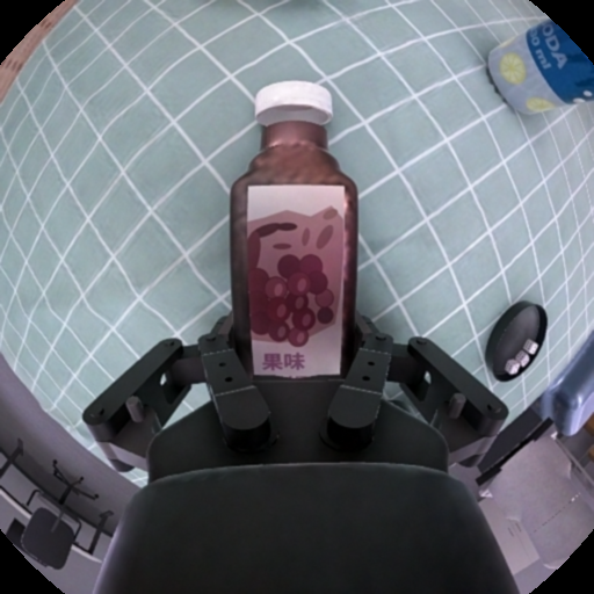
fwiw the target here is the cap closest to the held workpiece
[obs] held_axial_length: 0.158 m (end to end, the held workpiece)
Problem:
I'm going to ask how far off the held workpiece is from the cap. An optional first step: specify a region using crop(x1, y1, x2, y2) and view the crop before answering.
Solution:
crop(110, 60, 440, 390)
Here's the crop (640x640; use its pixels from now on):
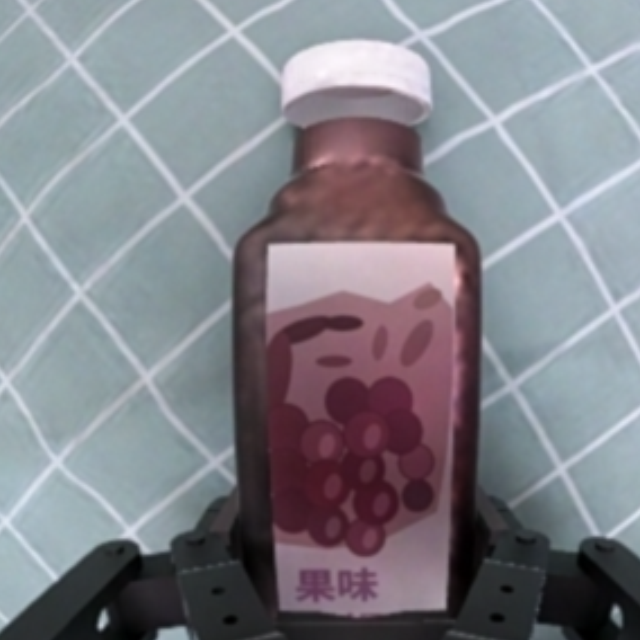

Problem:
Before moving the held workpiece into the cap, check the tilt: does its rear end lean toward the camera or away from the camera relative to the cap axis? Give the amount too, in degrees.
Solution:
Toward, 9°

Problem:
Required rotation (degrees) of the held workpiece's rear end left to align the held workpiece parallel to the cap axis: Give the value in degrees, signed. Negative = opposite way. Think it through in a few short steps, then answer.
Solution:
Leading end at (357, 145)
50 mm back along its center line: (358, 318)
If it were straight, that would be at (359, 318)
The difference has a component of 1.5 px left
At about 3.7 px/mm, that's 1.5 / 3.7 = 0.4 mm
Its rear end leans asin(0.4 / 50) = 0° that way
Answer: 0
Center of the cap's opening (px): (356, 112)
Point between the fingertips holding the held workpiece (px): (357, 512)
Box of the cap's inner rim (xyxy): [289, 87, 424, 131]
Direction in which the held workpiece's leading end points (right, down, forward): [-0.01, -0.98, -0.18]
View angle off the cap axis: 70°
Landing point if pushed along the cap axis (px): (356, 114)
